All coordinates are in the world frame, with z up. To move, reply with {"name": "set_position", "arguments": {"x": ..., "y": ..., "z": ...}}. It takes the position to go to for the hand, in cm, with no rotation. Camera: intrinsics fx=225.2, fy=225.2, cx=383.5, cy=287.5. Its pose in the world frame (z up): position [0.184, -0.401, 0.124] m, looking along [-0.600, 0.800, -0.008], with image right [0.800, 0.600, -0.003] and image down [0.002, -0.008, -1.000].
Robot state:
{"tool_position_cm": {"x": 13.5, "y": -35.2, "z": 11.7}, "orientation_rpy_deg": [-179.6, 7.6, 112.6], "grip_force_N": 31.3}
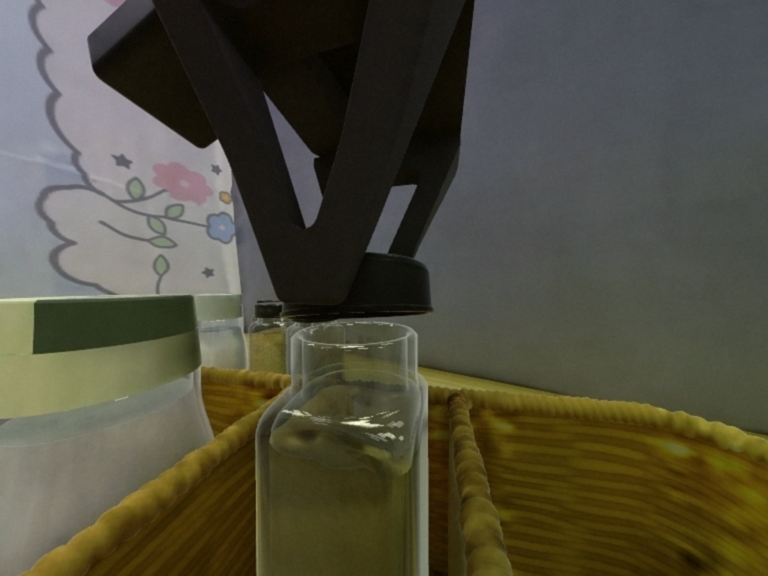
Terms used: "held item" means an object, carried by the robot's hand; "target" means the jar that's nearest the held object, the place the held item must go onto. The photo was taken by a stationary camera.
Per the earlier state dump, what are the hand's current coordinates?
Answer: {"x": 13.5, "y": -35.2, "z": 11.7}
